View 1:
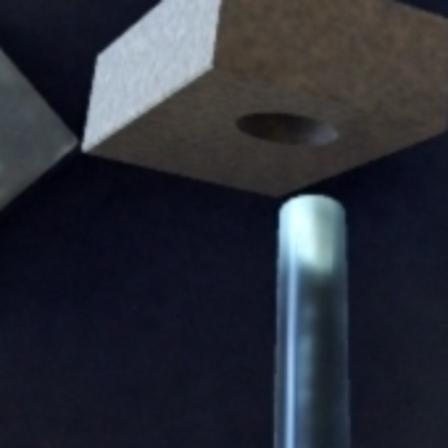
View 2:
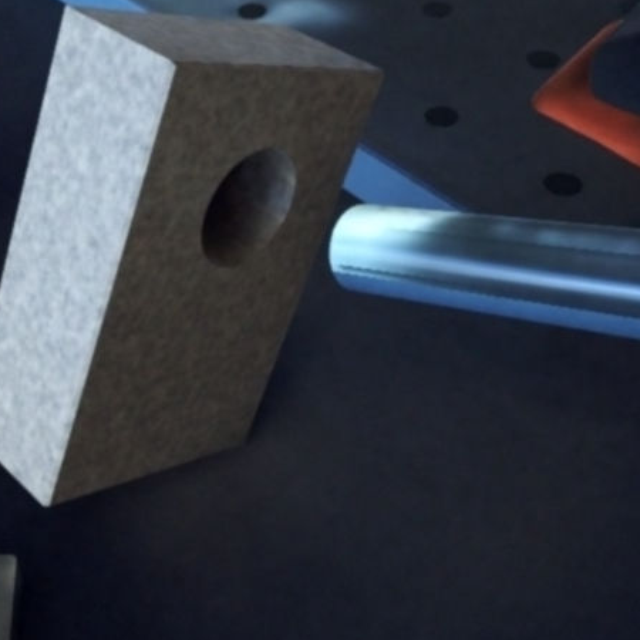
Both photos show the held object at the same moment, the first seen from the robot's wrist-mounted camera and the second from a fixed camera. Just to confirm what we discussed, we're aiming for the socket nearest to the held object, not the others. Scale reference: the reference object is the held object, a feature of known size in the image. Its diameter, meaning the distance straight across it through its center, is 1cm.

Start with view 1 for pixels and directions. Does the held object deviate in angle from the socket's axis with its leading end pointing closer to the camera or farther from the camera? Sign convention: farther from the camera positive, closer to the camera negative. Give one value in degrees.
21.4
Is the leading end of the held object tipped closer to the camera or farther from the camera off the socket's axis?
farther
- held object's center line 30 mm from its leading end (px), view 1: (311, 391)
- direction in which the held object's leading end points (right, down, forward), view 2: [-0.62, -0.16, 0.77]
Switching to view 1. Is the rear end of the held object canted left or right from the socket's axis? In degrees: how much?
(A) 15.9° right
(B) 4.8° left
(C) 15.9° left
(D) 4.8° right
D
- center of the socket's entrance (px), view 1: (286, 129)
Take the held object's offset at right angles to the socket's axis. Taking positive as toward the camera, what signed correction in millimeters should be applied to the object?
+2.0 mm
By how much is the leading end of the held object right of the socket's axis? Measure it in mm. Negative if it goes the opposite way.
5.3
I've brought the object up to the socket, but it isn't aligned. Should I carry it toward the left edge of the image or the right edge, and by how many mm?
The left edge, 5.3 mm
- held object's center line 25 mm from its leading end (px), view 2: (559, 273)
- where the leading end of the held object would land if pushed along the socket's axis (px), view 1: (320, 137)
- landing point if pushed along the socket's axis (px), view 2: (280, 202)
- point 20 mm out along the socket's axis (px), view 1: (271, 257)
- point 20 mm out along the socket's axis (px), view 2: (380, 289)
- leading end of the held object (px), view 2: (355, 247)
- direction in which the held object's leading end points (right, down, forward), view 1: [-0.04, -0.80, 0.59]
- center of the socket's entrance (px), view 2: (249, 209)
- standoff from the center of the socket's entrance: 12.0 mm
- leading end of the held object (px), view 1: (312, 212)
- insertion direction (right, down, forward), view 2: [-0.63, -0.50, 0.59]
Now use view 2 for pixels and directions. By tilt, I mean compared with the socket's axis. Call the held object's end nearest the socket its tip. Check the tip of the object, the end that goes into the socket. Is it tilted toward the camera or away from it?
Away from it
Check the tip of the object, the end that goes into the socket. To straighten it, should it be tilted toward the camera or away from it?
Toward the camera
